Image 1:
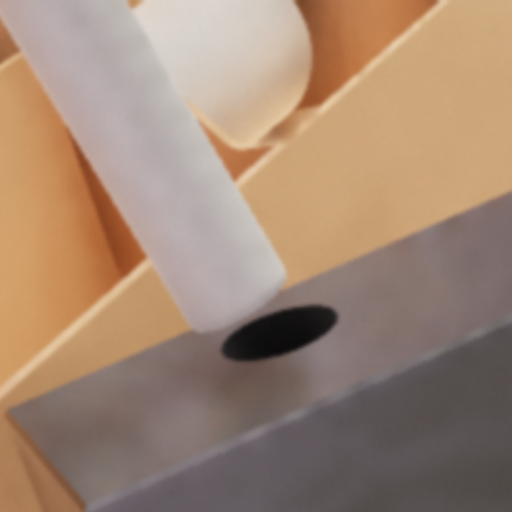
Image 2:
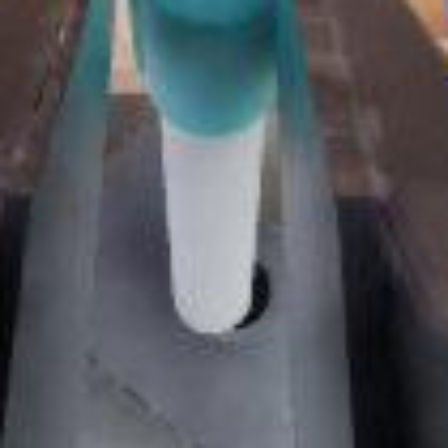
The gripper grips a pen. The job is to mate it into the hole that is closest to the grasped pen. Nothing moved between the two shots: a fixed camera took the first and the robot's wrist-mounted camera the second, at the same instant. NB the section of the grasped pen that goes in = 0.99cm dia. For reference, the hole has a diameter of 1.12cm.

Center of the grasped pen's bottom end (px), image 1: [244, 308]
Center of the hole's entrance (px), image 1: [279, 332]
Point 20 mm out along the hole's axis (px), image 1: [213, 127]
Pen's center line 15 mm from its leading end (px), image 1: [156, 163]
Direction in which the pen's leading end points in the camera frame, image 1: [0.51, 0.82, 0.27]
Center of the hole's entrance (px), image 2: [237, 299]
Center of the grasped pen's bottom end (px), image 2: [212, 297]
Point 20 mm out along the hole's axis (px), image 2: [240, 304]
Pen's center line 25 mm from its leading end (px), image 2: [212, 244]
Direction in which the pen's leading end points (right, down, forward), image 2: [-0.01, 0.45, 0.89]
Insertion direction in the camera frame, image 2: [-0.02, 0.19, 0.98]
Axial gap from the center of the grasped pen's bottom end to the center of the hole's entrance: 4.2 mm
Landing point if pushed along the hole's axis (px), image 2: [212, 296]
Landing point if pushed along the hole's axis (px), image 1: [257, 349]
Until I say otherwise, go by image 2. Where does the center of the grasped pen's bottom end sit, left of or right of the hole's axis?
Left
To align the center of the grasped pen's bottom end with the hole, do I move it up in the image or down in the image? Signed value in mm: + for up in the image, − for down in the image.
-0.4
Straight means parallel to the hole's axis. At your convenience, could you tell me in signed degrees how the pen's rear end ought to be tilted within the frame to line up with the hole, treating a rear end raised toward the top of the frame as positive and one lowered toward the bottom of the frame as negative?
-16°
